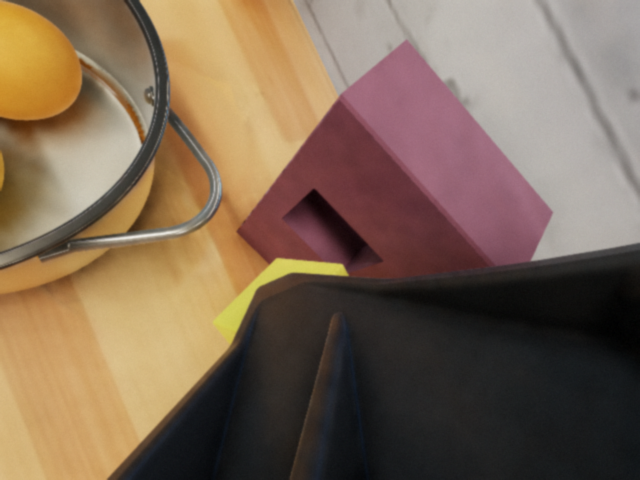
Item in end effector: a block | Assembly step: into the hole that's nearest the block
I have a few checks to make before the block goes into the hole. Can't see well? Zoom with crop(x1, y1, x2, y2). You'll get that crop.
crop(260, 70, 550, 360)
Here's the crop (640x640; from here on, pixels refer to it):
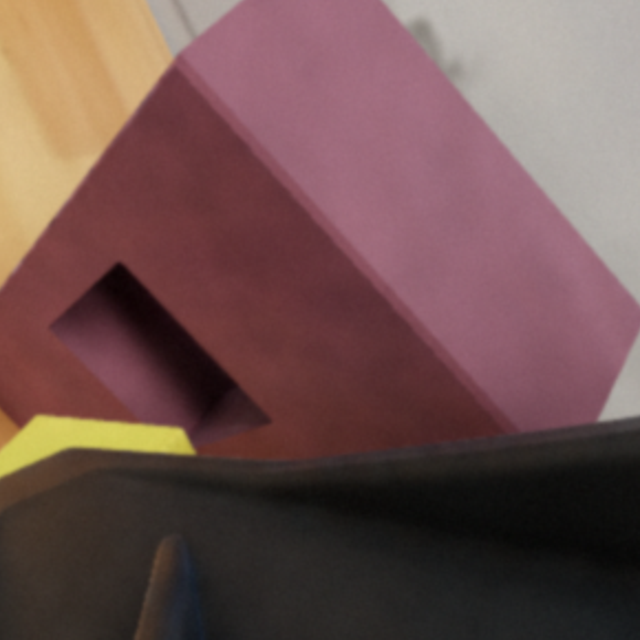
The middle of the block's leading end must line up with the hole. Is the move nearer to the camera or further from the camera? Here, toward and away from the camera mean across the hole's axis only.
further
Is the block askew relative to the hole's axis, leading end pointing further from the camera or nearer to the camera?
further
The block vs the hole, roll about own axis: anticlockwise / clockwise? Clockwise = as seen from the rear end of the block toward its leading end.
clockwise
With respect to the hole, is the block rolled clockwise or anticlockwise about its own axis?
clockwise
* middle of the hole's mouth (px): [150, 370]
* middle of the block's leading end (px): [149, 499]
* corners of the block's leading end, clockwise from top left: [36, 413], [184, 425], [271, 591], [123, 552]
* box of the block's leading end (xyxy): [36, 413, 271, 591]
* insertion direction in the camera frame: [0.59, -0.66, 0.46]
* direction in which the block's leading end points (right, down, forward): [0.58, -0.61, 0.54]
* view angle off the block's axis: 63°
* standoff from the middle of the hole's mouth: 19.9 mm
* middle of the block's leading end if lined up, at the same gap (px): [72, 457]
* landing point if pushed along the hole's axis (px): [225, 402]
